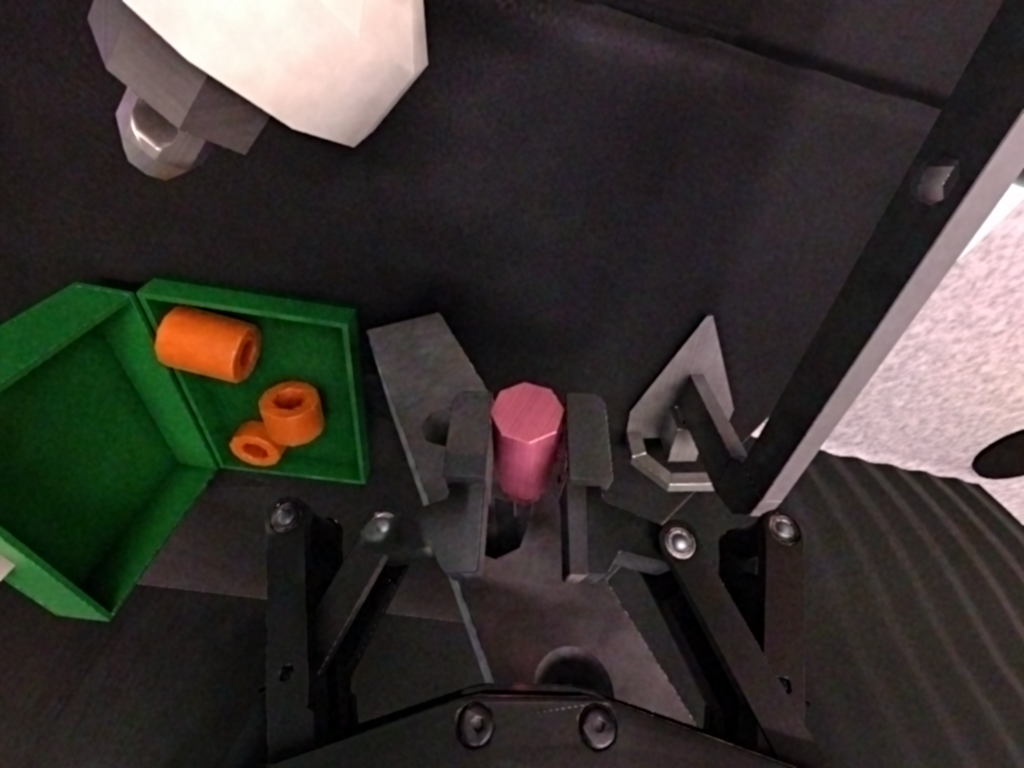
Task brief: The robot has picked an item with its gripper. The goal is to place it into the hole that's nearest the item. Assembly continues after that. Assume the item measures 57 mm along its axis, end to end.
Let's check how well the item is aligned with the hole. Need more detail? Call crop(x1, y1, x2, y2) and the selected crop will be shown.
crop(420, 370, 660, 610)
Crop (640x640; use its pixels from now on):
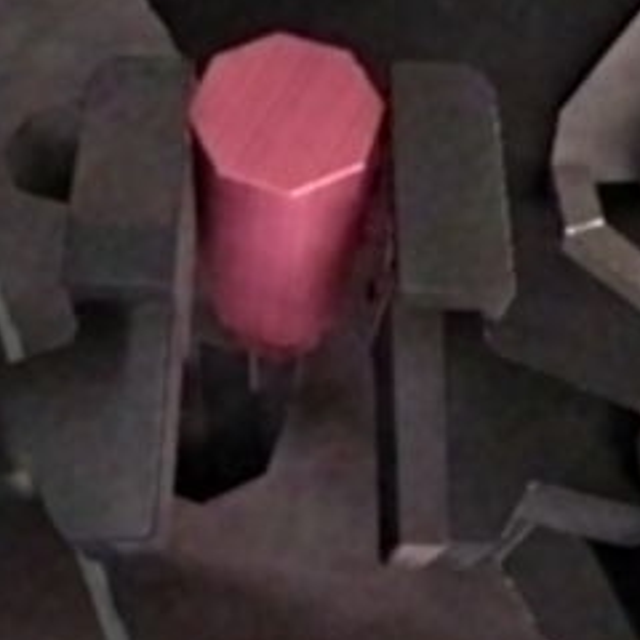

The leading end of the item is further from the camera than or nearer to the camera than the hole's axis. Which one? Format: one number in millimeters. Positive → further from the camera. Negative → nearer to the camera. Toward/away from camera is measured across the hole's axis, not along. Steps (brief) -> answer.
Leading end at (275, 398), hole at (199, 417)
Gap along the axis ≈ 0.7 mm
Pushed straight in, it lands at (275, 401)
Its miss has a component of 12.2 px further from the camera
Scale that way ≈ 8.01 px/mm
Offset = 12.2 / 8.01 = 1.5 mm
So: 1.5

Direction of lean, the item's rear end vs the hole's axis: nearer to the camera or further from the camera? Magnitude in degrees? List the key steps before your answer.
If it were straight, the item would be seen about 30° from end-on
It's seen about 21° from end-on
Its rear end leans 30 - 21 = 9° nearer to the camera, so its leading end points further from the camera
So: Nearer, 9 deg
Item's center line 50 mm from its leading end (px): (283, 159)
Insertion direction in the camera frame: [0.02, 0.74, 0.67]
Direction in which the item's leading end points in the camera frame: [0.01, 0.63, 0.78]
